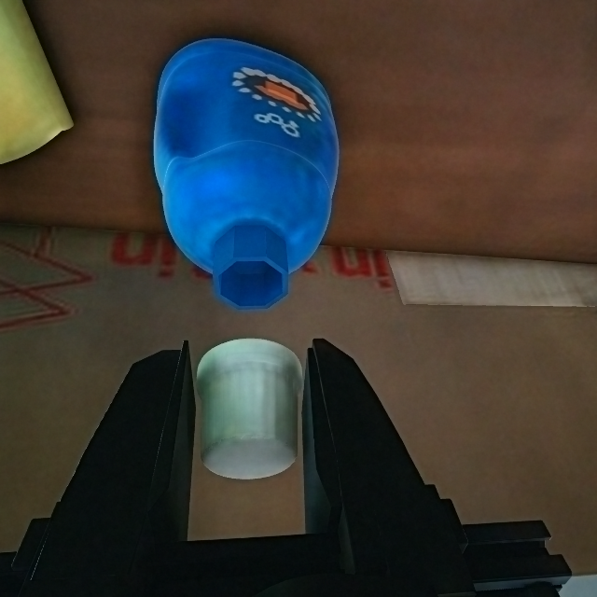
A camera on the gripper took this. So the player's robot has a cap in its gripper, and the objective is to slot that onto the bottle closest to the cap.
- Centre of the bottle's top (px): x=251, y=284
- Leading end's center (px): x=250, y=369
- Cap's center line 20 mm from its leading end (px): x=250, y=443
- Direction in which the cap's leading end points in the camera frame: [-0.08, -0.70, 0.71]
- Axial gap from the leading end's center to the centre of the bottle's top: 17.8 mm
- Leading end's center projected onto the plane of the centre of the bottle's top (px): x=250, y=315
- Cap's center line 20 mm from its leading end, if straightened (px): x=250, y=445
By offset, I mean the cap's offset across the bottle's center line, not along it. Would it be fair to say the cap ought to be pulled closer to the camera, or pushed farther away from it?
pulled
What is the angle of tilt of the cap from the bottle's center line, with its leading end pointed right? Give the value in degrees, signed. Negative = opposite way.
0
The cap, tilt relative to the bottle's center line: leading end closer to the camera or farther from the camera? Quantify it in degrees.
Farther, 3°
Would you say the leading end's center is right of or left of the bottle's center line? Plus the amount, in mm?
Left, 0.4 mm
